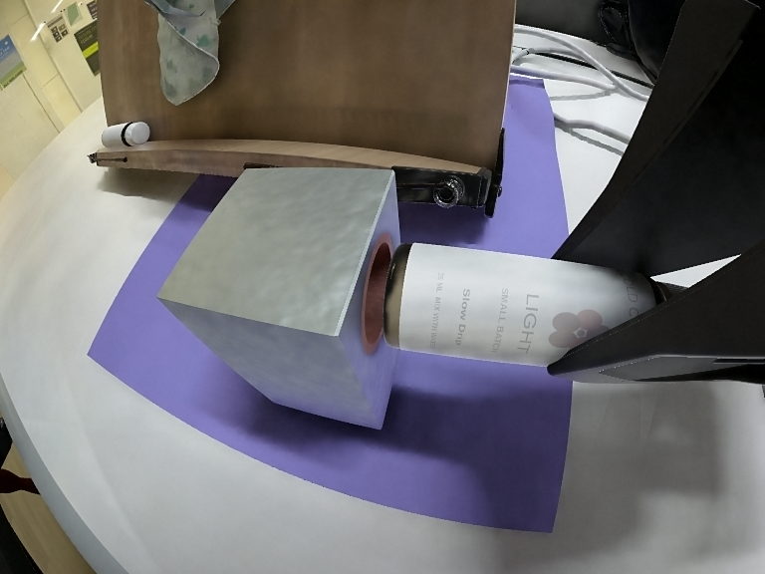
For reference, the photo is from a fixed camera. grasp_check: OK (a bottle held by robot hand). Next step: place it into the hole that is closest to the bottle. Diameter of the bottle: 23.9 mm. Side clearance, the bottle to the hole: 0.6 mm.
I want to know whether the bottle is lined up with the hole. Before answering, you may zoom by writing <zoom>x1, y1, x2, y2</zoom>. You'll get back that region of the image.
<zoom>230, 80, 700, 550</zoom>
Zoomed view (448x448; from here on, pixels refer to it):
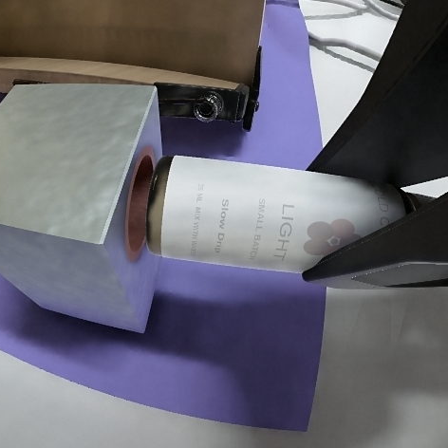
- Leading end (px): x=154, y=204
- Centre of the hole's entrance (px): x=142, y=204
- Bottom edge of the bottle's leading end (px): x=148, y=253
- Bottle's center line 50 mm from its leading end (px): x=354, y=228
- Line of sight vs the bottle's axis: 81°
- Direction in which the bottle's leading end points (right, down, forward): [-0.97, -0.12, 0.19]
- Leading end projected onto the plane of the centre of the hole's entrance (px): x=137, y=202
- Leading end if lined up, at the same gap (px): x=158, y=206
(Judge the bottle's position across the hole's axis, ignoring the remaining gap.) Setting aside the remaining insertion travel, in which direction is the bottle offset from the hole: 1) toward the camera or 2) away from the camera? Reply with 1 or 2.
1
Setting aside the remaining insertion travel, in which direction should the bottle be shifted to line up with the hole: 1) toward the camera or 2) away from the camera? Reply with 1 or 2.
2
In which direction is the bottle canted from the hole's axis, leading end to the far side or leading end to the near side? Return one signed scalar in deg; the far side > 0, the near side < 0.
-1
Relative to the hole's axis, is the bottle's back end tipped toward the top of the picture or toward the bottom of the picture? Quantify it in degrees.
Up, 1°
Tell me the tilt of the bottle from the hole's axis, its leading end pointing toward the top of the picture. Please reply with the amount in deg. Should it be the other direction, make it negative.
-1
